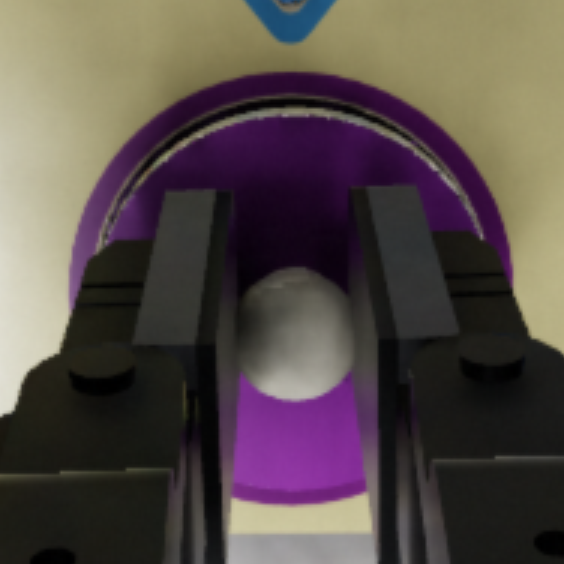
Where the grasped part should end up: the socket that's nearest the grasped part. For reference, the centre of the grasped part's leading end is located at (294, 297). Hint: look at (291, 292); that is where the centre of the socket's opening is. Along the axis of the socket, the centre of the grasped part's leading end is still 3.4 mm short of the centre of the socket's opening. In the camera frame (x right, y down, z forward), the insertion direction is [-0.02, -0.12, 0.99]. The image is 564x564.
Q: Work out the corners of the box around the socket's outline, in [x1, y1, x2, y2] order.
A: [98, 102, 487, 481]
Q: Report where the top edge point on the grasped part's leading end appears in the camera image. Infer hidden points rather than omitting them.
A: (294, 106)
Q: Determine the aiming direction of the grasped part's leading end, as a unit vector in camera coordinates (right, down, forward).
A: [-0.02, -0.22, 0.98]
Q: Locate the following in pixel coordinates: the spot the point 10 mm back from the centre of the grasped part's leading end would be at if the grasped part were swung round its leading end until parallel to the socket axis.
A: (294, 323)
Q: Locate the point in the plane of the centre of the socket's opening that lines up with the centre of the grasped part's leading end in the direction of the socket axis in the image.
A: (294, 289)
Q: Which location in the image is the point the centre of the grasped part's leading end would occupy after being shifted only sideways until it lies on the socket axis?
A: (291, 300)
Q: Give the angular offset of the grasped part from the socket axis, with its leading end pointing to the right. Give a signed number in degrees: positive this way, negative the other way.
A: -0.2
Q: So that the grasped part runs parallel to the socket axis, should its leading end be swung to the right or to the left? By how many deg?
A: right, 0.2 deg
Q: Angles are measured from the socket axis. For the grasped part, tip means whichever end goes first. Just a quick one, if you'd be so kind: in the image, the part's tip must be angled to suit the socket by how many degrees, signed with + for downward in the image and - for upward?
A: +5.3°
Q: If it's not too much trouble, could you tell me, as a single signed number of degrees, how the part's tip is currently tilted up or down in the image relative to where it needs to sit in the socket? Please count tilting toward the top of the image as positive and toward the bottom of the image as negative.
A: +5.3°
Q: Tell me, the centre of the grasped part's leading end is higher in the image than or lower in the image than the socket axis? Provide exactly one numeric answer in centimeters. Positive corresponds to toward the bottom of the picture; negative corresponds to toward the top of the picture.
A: -0.04
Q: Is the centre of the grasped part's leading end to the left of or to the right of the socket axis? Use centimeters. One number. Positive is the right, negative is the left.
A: +0.03
